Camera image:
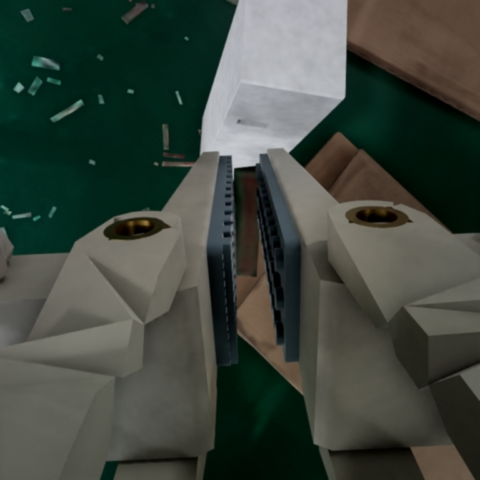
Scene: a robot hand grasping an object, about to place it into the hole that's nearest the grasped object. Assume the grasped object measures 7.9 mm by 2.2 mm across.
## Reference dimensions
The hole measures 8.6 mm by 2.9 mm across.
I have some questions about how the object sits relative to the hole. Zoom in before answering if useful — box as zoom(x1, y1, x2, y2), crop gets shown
zoom(160, 90, 370, 300)
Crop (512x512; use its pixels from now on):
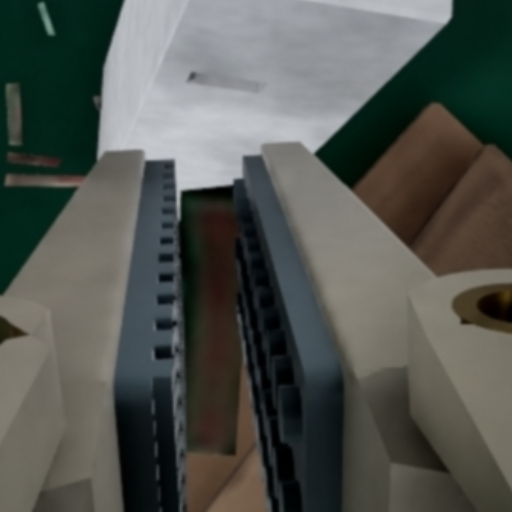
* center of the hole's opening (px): x=226, y=82
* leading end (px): x=217, y=182
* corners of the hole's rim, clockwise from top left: x=191, y=71, x=267, y=83, x=260, y=93, x=185, y=82
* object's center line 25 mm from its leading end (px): x=204, y=411
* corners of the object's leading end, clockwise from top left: x=180, y=177, x=253, y=181, x=252, y=186, x=181, y=182
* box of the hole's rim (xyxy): [185, 71, 267, 93]
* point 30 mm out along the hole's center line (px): x=212, y=351
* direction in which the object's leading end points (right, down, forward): [0.05, -1.00, 0.03]
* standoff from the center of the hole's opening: 11.4 mm
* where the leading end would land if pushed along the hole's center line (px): x=222, y=82
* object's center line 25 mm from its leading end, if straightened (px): x=204, y=410
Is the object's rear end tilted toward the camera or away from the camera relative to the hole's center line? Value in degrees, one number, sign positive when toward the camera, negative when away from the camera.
-6
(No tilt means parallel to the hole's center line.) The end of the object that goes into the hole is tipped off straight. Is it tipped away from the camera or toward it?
toward
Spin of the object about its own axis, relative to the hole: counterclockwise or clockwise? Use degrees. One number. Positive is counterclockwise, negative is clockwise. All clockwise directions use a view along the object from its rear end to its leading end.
12
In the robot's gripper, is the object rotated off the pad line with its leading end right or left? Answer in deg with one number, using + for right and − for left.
6
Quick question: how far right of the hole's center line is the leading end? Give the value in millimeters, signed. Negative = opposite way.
-0.5
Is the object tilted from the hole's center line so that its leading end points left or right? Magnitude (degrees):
0 degrees
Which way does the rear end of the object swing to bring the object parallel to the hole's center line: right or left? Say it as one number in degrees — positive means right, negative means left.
0
